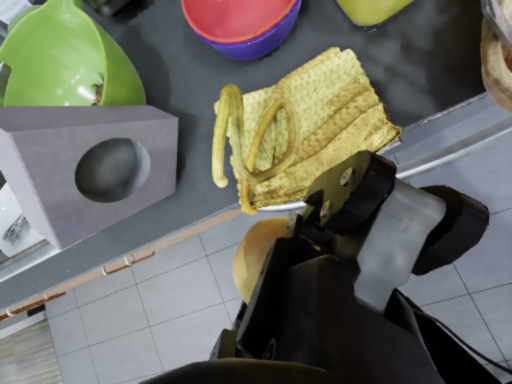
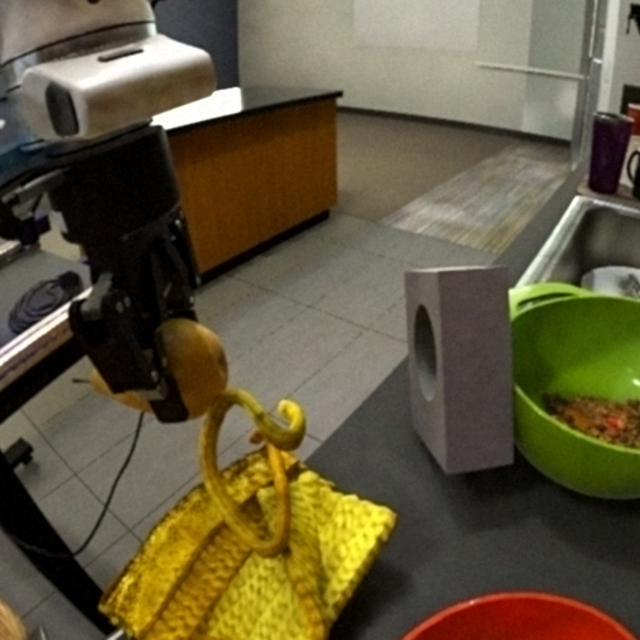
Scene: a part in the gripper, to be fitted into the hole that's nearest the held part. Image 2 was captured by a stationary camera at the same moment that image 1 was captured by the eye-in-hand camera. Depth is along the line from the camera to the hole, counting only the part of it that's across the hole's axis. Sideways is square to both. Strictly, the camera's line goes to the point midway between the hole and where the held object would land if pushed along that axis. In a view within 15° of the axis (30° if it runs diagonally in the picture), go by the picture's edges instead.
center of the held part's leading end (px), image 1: (240, 243)
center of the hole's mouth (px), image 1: (118, 171)
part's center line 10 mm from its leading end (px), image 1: (252, 249)
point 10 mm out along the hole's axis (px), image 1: (126, 176)
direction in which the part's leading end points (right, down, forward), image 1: [-0.89, -0.45, 0.09]
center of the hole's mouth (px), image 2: (424, 352)
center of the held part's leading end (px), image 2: (223, 363)
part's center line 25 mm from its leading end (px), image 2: (188, 368)
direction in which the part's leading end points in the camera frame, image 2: [0.98, -0.17, 0.09]
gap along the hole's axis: 134 mm
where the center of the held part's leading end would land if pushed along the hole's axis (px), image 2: (425, 350)
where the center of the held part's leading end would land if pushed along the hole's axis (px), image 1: (116, 170)
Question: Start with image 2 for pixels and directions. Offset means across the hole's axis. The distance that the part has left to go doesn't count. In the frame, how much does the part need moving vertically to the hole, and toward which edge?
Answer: 2 mm, toward the bottom edge
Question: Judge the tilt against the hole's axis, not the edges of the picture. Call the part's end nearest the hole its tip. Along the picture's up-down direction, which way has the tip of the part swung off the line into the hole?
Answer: Upward
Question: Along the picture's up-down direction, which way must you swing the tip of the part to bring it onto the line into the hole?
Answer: Downward
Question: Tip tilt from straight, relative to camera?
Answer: 6° toward the camera.
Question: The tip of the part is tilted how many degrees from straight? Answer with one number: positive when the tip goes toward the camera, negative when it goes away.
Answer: +6°
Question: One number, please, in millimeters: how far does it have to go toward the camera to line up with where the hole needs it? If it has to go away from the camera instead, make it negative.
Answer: -3 mm
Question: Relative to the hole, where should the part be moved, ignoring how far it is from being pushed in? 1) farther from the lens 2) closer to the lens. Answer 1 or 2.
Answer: 1
